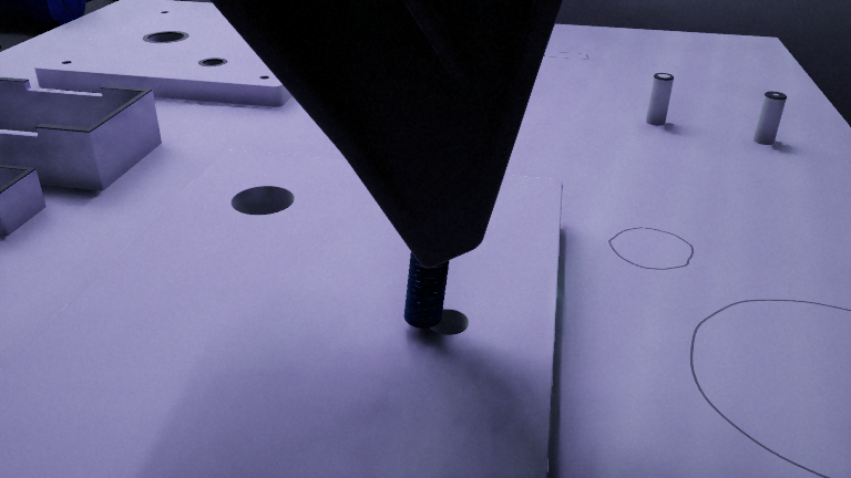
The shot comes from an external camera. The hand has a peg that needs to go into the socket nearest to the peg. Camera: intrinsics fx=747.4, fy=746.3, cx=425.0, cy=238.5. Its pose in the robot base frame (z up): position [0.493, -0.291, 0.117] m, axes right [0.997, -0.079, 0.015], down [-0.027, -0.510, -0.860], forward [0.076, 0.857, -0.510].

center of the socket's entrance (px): (447, 321)
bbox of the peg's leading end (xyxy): [404, 306, 441, 329]
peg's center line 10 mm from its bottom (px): (427, 278)
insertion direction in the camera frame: [-0.02, 0.86, 0.51]
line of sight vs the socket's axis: 53°
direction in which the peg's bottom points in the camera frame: [-0.10, 0.84, 0.53]
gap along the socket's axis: 2.5 mm
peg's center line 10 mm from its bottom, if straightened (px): (423, 277)
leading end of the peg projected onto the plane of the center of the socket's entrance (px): (422, 326)
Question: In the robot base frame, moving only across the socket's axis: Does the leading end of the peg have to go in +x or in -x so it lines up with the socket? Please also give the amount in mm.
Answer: +x, 5.6 mm
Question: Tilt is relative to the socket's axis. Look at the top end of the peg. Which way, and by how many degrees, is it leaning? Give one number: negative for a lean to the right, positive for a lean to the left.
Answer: -5°
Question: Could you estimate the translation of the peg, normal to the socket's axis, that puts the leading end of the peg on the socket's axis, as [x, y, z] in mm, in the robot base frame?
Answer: [5.6, 1.6, 0.0]
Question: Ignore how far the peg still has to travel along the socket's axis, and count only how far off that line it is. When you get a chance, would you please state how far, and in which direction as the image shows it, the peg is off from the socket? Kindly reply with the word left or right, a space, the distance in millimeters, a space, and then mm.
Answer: left 5.4 mm
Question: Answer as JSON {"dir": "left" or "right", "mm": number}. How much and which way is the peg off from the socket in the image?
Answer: {"dir": "left", "mm": 5.4}
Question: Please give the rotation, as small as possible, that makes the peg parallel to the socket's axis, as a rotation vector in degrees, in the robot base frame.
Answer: [-2, -5, 0]
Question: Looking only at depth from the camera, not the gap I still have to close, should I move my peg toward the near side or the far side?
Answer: Toward the far side.
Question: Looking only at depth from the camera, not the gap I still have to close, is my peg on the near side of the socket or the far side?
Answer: It's on the near side.
